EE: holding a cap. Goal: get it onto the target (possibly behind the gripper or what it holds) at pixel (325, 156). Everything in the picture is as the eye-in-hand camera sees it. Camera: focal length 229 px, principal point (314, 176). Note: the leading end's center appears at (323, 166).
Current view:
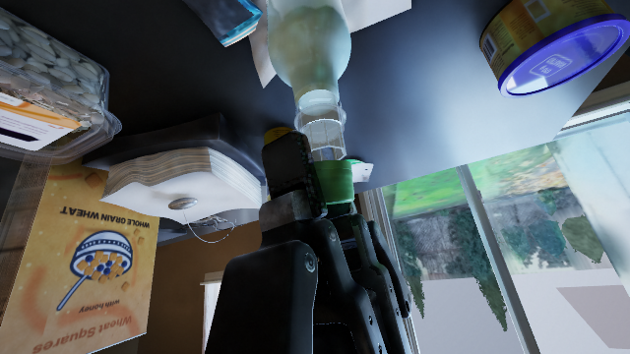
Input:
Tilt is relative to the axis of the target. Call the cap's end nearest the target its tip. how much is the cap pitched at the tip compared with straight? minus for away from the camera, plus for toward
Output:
+12°

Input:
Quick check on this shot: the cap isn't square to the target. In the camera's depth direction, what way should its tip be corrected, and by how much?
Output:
Away from the camera, 12°

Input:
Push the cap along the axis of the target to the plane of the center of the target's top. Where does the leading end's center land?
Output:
(321, 156)

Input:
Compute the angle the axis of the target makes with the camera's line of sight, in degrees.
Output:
64

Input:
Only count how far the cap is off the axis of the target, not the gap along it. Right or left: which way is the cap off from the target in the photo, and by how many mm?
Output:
Left, 2 mm

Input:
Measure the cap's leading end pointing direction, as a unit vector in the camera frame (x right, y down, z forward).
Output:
[-0.09, -0.98, 0.15]

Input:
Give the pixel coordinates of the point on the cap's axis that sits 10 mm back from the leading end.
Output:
(325, 187)

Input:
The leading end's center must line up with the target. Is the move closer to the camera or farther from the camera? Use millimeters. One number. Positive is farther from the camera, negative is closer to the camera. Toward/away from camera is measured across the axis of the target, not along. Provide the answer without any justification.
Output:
0
